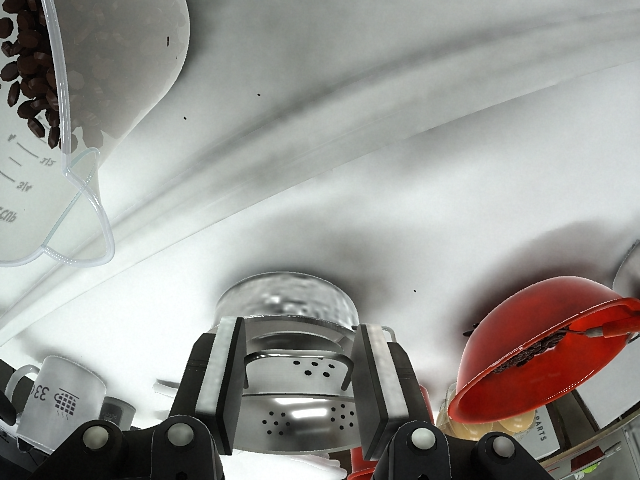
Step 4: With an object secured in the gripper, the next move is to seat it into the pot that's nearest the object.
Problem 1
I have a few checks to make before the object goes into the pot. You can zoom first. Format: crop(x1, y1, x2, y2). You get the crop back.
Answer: crop(140, 160, 460, 480)
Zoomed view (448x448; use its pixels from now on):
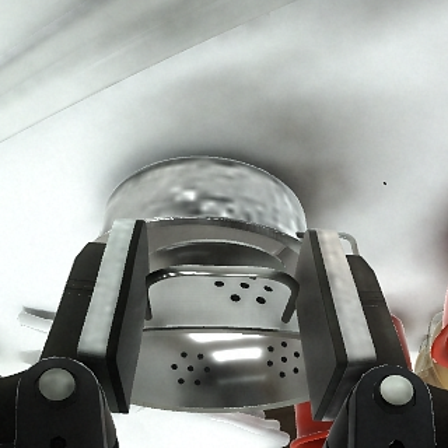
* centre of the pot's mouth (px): [202, 291]
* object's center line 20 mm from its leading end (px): [211, 329]
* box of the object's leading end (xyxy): [136, 239, 287, 310]
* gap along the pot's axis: 3.7 mm
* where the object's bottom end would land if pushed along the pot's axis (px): [211, 271]
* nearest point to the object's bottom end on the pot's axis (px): [201, 299]
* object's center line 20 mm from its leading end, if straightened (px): [210, 328]
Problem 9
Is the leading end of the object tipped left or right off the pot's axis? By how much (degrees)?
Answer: left, 1°
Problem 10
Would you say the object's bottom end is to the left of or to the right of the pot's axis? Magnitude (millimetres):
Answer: right, 3.6 mm
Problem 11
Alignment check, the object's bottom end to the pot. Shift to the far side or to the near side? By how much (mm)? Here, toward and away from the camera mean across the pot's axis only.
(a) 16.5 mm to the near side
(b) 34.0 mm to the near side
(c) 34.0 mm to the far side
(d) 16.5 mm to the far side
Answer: d
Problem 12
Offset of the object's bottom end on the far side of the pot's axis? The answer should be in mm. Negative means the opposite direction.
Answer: -16.5
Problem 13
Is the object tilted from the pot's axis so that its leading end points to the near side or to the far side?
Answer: near side
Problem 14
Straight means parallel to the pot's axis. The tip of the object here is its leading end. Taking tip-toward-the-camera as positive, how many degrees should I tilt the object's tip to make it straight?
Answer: -2 degrees
